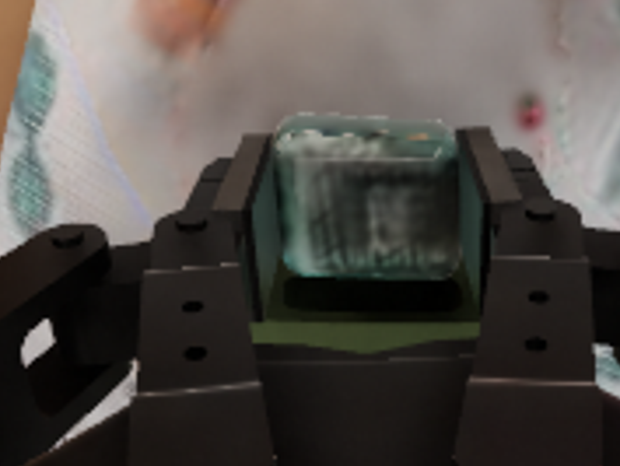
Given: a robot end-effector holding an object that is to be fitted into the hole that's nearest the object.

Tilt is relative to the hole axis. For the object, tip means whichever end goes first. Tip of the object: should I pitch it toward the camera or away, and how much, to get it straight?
Toward, 6°
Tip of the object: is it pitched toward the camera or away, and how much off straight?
Away, 6°
